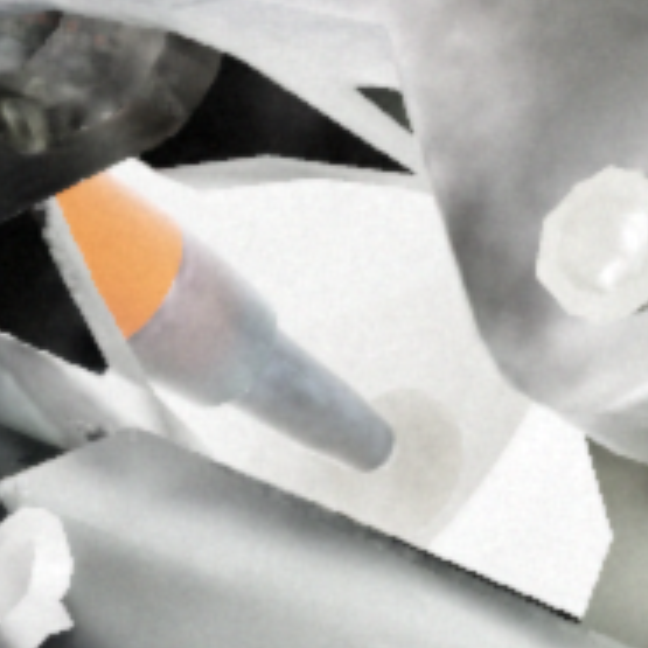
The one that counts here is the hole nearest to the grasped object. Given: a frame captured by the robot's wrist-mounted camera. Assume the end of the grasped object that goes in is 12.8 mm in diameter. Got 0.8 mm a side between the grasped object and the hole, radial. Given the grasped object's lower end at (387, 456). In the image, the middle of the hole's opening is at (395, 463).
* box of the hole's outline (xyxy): [329, 388, 463, 539]
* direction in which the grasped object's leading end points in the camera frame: [0.59, 0.51, 0.63]
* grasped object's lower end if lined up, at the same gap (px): (388, 459)
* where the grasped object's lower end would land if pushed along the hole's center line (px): (394, 460)

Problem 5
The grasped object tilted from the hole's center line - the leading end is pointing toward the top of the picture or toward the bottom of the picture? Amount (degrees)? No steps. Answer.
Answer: 4° down

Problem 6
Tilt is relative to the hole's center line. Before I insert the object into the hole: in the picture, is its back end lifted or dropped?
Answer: Lifted

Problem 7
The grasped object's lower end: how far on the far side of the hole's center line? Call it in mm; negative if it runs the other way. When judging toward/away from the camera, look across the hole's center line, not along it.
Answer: +0.2

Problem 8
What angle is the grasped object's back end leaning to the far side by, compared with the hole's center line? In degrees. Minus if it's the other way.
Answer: +11

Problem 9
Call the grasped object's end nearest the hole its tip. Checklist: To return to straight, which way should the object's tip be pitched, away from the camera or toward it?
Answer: The tip should be pitched 11° away from the camera.
